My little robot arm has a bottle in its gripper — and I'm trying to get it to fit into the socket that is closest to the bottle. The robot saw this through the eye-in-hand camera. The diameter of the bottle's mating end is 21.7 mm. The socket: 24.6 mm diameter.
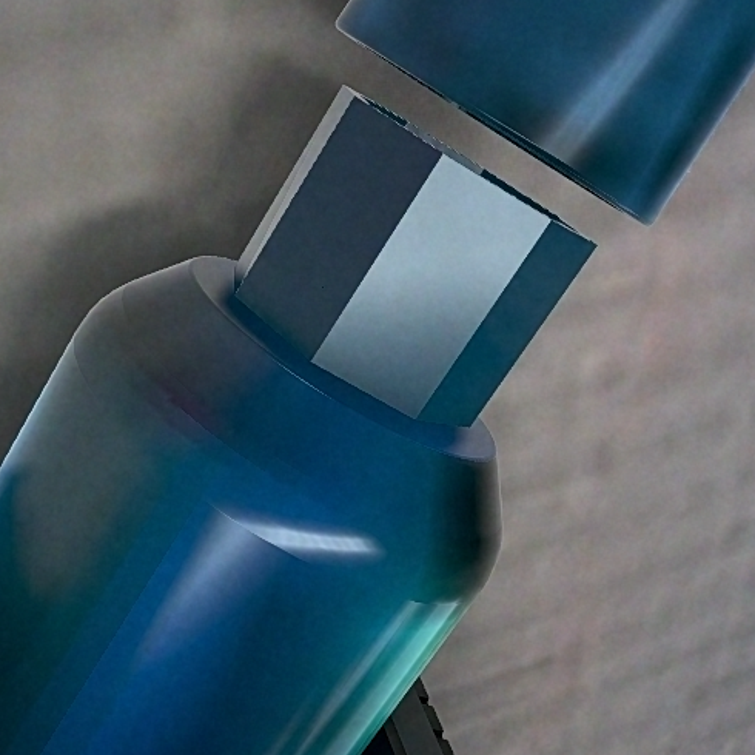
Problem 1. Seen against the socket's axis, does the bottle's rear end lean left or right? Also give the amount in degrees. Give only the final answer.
right, 1 degree

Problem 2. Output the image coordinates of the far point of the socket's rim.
x=489, y=127

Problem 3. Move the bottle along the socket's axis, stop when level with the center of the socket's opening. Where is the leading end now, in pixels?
x=490, y=127

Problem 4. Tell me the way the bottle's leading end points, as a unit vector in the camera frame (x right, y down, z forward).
[0.50, -0.82, -0.28]

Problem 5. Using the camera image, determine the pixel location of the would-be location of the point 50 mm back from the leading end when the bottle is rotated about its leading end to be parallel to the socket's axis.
x=149, y=640

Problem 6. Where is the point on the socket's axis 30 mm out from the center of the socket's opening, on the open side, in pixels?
x=288, y=431

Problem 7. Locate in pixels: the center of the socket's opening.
x=490, y=126

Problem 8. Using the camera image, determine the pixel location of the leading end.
x=467, y=162
